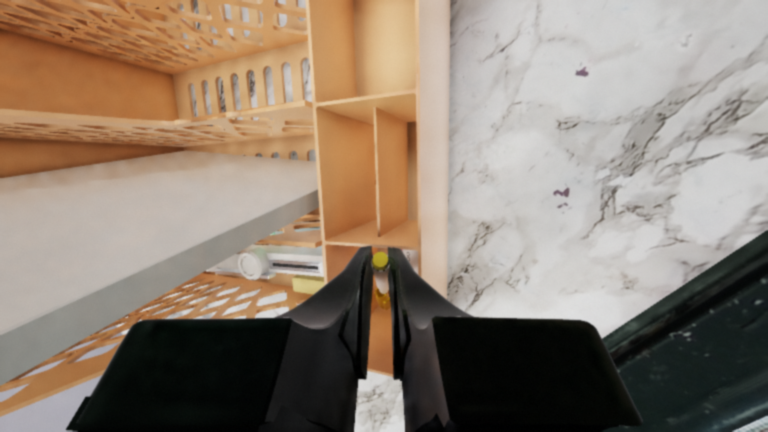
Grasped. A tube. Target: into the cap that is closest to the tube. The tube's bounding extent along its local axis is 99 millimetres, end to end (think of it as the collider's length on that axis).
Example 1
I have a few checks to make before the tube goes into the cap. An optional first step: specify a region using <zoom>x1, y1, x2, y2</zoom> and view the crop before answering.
<zoom>330, 220, 430, 320</zoom>
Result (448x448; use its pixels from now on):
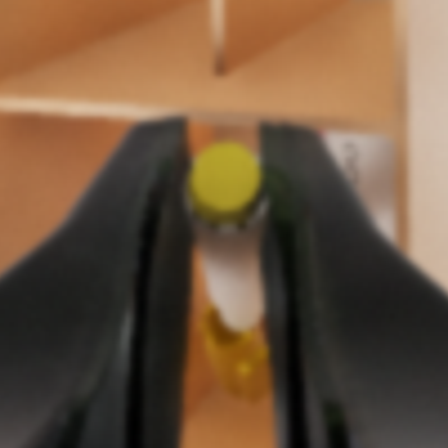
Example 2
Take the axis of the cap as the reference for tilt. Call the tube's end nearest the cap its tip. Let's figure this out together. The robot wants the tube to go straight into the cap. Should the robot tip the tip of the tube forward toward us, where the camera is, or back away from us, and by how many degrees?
Forward toward us, 14 degrees.
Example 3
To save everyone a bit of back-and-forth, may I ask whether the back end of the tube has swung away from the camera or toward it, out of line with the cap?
Toward
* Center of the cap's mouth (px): (229, 321)
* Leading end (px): (241, 309)
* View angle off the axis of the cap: 21 deg
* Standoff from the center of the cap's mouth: 4.9 mm
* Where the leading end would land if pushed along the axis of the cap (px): (244, 318)
